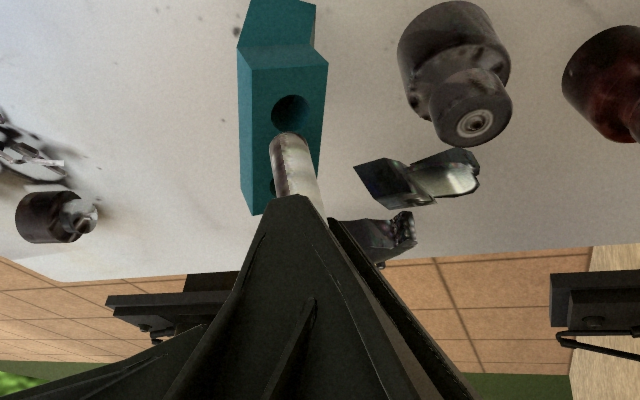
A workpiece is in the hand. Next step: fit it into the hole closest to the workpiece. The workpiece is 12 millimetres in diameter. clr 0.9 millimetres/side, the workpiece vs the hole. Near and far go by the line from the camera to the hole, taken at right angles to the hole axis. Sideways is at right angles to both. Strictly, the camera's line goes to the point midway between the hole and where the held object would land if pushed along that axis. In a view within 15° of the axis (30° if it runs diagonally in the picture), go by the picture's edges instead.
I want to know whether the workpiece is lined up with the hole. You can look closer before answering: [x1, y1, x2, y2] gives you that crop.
[210, 50, 380, 220]
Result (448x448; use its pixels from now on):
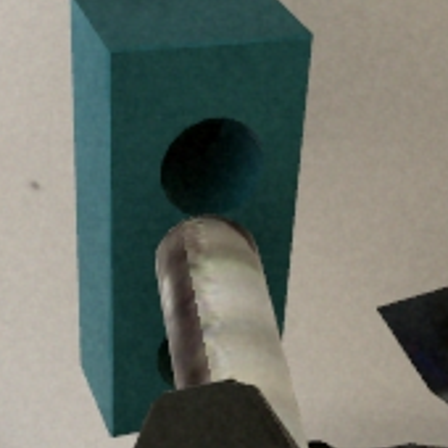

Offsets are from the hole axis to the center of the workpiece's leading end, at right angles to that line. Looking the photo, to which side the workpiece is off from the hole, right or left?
Left

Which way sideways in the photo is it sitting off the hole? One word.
left

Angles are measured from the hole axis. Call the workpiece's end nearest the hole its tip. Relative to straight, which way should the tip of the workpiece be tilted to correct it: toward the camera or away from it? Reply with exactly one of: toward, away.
away

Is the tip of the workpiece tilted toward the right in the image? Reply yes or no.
yes

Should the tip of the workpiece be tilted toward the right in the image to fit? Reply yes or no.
no

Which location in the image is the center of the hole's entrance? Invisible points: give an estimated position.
(213, 168)

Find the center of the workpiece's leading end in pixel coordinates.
(204, 248)

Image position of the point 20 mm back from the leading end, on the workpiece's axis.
(230, 371)

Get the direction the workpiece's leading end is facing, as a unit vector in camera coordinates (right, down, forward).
[-0.19, -0.74, 0.64]

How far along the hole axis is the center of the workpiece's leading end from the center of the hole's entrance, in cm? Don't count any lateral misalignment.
1.4 cm

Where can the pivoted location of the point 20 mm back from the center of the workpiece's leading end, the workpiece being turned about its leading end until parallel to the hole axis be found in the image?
(263, 343)

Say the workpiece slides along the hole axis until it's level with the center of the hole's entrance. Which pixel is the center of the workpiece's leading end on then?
(169, 191)

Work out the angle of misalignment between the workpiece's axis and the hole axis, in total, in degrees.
14 degrees
